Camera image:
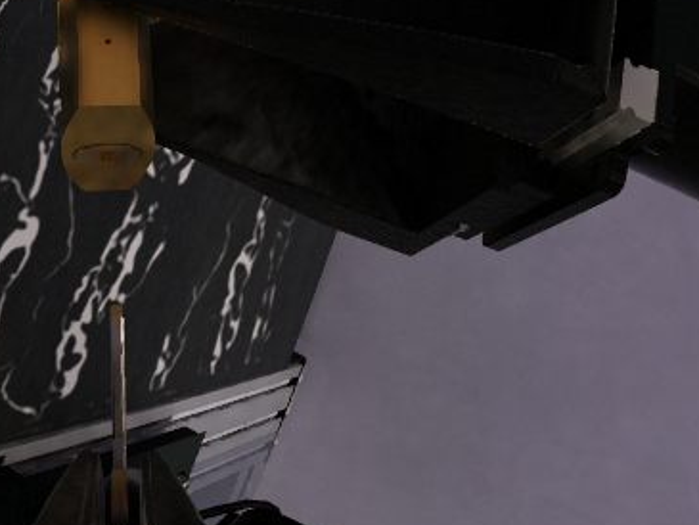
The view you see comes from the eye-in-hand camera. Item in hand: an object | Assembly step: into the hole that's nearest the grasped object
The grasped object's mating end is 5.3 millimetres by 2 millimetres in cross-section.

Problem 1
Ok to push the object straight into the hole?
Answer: Not yet. Tilt the object's back end 4.9 deg toward the viewer, pivoting on its leading end. Turn it 4.5 deg clockwise, as seen from its back end. Move the object 1 mm to the left and 7 mm away from the viewer. Then slide it straight in.

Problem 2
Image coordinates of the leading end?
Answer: [116, 305]

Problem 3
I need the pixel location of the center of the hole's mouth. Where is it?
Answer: [107, 155]

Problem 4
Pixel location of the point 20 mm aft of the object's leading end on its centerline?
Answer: [119, 433]

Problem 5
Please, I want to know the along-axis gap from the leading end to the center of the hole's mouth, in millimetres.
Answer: 26

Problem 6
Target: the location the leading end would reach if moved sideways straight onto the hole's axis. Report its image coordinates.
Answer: [112, 310]

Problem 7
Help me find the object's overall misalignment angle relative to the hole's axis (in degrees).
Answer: 5.0
